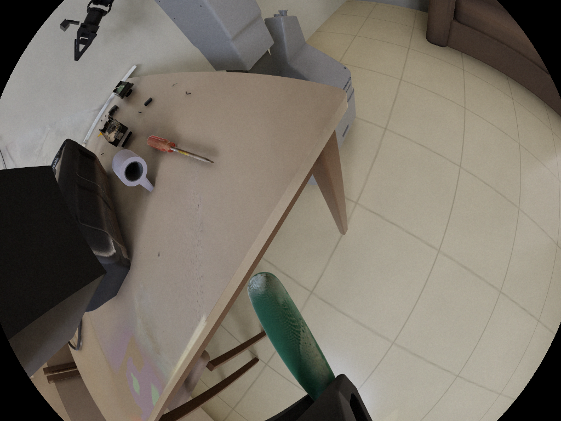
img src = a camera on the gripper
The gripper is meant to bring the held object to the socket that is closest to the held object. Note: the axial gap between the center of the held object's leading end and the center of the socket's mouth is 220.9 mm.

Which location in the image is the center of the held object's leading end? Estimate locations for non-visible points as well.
(257, 274)

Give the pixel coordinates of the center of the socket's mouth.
(133, 171)

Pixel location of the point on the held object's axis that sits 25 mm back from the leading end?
(276, 310)

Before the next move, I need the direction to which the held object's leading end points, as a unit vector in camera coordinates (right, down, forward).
[-0.47, -0.69, 0.55]

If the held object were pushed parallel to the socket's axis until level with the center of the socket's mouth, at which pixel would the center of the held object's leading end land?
(128, 170)

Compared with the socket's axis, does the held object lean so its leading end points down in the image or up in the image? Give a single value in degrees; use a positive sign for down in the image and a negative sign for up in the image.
-6.1

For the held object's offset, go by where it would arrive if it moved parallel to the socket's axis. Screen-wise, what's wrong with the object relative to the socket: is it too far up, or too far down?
It's too far up on the screen.

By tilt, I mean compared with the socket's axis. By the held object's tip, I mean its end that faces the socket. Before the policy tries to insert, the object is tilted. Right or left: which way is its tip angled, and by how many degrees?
Right, 26.0 degrees
